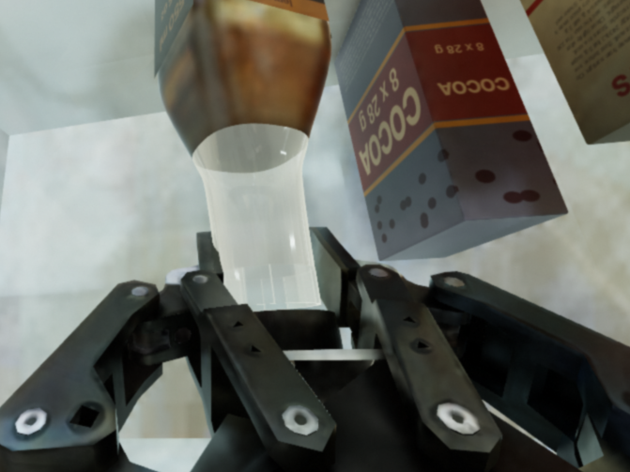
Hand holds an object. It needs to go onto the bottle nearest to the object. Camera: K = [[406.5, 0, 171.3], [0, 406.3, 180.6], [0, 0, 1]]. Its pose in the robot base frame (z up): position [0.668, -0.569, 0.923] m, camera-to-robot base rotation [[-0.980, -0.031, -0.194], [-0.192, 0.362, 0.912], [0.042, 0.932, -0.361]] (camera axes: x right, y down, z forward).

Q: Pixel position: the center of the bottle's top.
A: [269, 307]
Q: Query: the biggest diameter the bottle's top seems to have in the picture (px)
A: 103 px
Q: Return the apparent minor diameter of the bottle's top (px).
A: 6 px
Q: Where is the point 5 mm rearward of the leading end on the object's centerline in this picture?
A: [277, 332]
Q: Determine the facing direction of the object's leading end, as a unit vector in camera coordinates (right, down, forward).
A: [-0.02, -0.90, 0.43]
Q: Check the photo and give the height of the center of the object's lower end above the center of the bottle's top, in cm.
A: 0.33 cm
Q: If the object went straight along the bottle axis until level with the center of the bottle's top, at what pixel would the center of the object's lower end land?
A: [273, 307]
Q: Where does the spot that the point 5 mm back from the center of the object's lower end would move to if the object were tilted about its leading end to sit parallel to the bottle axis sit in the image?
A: [277, 332]
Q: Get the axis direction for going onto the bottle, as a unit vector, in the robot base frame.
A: [0.00, 0.00, -1.00]
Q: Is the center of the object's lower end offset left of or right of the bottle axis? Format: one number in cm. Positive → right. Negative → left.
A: 0.17
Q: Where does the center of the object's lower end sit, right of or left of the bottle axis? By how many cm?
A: right, 0.17 cm
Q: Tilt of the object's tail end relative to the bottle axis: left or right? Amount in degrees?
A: 0°
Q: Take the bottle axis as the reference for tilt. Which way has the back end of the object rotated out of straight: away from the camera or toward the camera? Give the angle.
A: Toward the camera, 4°
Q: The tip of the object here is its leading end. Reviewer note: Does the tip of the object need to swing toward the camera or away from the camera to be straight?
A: The tip needs to swing 4° toward the camera.
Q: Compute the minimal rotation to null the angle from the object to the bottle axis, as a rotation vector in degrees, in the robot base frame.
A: [-4, -2, 0]
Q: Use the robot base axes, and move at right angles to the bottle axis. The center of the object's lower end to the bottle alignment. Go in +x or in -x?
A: +x
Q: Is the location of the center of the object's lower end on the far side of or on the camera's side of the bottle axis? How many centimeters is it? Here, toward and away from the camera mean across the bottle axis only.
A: Unclear from this view: probably between 0.20 cm to the camera's side and 2.30 cm to the far side. A closer look or another angle would help.
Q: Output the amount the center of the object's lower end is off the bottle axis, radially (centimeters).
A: 0.32 cm
